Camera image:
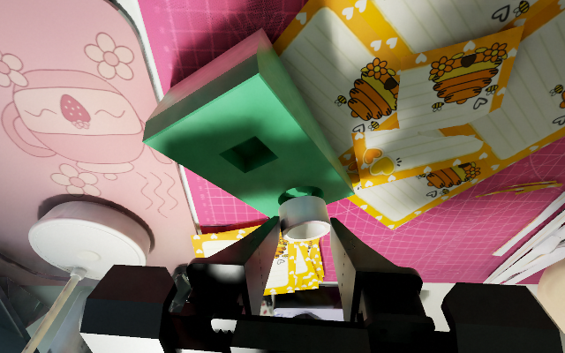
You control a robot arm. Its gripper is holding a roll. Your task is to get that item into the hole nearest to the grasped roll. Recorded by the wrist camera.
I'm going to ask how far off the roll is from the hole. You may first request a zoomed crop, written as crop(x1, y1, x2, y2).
crop(260, 150, 360, 250)
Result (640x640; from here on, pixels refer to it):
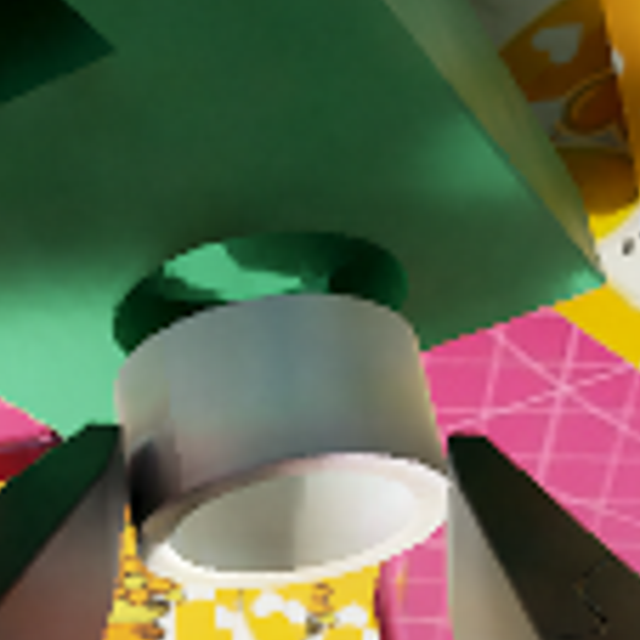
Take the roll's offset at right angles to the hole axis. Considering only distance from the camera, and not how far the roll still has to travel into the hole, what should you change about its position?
Move it farther from the camera
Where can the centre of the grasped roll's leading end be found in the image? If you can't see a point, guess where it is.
(265, 371)
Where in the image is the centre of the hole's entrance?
(260, 310)
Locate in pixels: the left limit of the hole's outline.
(113, 337)
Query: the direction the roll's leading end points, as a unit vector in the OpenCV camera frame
[-0.13, -0.82, 0.55]
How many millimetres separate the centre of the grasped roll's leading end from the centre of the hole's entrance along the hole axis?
9.6 mm
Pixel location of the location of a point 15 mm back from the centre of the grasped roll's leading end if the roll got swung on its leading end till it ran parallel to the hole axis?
(288, 494)
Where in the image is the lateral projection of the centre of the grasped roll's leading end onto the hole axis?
(274, 383)
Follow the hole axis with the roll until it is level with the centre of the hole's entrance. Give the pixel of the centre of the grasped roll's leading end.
(252, 297)
